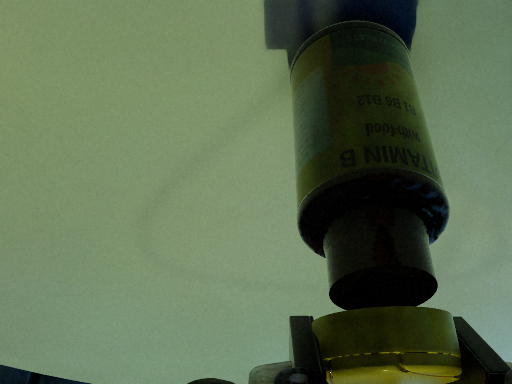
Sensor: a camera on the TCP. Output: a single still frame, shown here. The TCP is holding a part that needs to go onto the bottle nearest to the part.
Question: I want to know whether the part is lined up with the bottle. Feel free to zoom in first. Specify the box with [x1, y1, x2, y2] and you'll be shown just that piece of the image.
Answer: [260, 174, 470, 384]
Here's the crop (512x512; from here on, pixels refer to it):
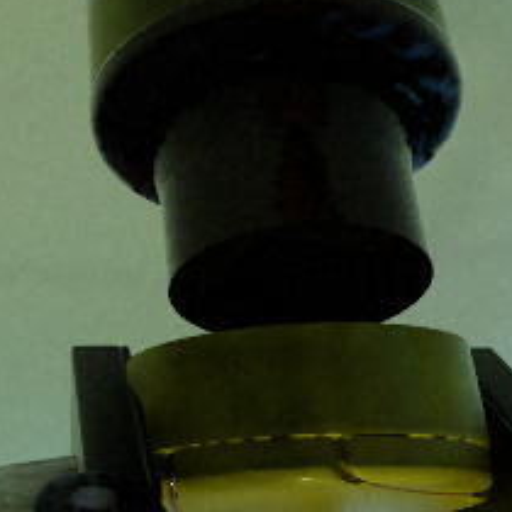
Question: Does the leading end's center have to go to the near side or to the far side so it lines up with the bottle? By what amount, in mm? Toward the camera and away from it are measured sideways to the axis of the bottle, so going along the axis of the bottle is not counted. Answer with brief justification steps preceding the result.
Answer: Leading end at [293, 359], bottle at [298, 286]
Gap along the axis ≈ 10.5 mm
Pushed straight on, it lands at [282, 279]
Its miss has a component of 9.1 px to the near side
Scale that way ≈ 3.69 px/mm
Offset = 9.1 / 3.69 = 2.5 mm
Final answer: Far side, 2.5 mm
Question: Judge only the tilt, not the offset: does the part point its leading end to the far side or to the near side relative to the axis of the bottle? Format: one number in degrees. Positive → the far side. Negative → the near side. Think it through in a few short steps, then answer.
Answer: If it were straight, the part would be seen about 67° from end-on
It's seen about 79° from end-on
Its back end leans 79 - 67 = 12° to the far side, so its leading end points to the near side
Final answer: -12
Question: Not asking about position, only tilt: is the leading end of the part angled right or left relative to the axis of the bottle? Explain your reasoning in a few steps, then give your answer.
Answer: Leading end at [293, 359]
10 mm back along its center line: [303, 447]
If it were straight, that would be at [305, 442]
The difference has a component of 2.9 px left
At about 8.97 px/mm, that's 2.9 / 8.97 = 0.3 mm
Its back end leans asin(0.3 / 10) = 2° that way, so its leading end points right
Final answer: Right
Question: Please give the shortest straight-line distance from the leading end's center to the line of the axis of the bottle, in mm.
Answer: 3.1 mm
